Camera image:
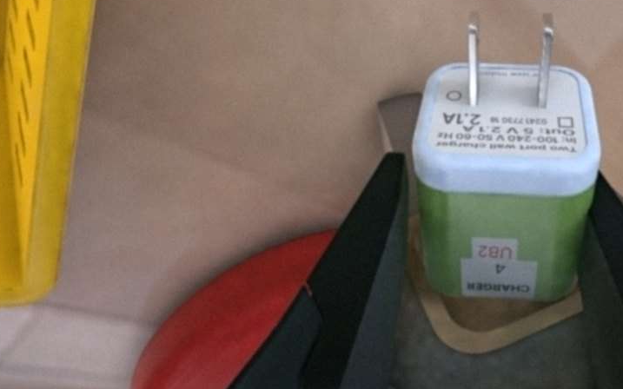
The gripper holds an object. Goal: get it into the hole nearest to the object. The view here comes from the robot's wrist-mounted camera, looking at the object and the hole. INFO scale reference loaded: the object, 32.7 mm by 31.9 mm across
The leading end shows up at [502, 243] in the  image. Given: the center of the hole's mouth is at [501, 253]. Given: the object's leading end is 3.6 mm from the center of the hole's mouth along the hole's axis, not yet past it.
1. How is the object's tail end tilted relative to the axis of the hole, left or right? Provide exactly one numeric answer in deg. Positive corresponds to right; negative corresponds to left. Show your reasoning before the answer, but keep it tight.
Leading end at [502, 243]
50 mm back along its center line: [509, 57]
If it were straight, that would be at [506, 51]
The difference has a component of 2.7 px right
At about 5.76 px/mm, that's 2.7 / 5.76 = 0.5 mm
Its tail end leans asin(0.5 / 50) = 1° that way, so its leading end points left
So: +1

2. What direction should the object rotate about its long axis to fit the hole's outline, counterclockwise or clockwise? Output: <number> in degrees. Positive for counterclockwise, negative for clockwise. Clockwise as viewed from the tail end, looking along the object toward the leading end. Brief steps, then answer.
Across its leading end, its midline runs from [432, 240] to [572, 246]
Matched to the hole, that would run from [437, 268] to [561, 220]
So it's rolled about 29° clockwise
So: +29

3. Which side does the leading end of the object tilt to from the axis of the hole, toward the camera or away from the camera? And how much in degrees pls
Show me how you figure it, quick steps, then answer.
If it were straight, the object would be seen about 41° from end-on
It's seen about 39° from end-on
Its tail end leans 41 - 39 = 2° toward the camera, so its leading end points away from the camera
So: Away, 2°
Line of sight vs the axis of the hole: 40°
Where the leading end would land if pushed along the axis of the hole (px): [502, 253]
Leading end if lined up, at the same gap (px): [501, 243]
